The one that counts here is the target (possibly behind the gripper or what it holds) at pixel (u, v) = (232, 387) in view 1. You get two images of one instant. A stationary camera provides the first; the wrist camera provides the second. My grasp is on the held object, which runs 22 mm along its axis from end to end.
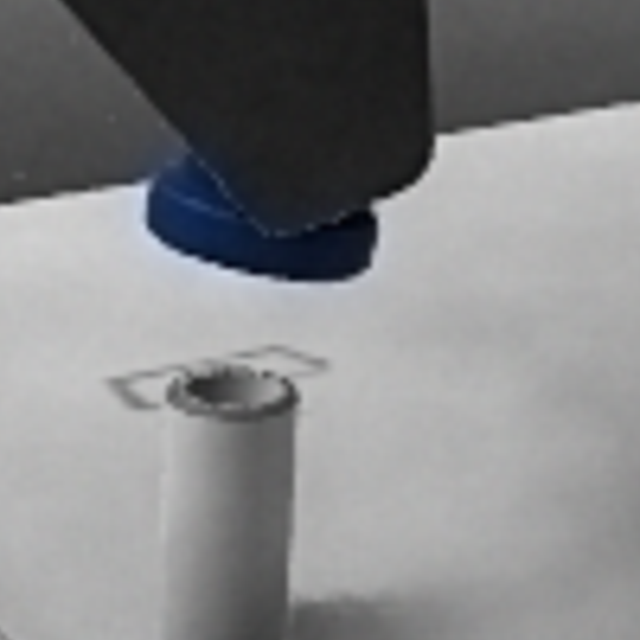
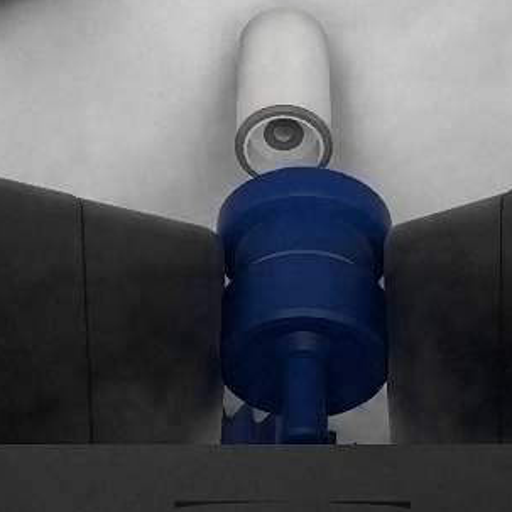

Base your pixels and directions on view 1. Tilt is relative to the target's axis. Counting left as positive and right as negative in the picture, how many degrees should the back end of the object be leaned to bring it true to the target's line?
10°
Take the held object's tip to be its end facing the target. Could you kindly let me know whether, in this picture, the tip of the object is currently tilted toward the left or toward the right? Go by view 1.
The tip is tilted toward the left.
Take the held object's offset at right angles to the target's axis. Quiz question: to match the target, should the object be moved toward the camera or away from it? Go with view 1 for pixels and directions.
Toward it
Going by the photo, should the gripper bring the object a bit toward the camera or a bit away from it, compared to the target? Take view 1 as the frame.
A bit toward the camera, 2.0 mm.
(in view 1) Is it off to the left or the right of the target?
right
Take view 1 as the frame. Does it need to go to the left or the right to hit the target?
left
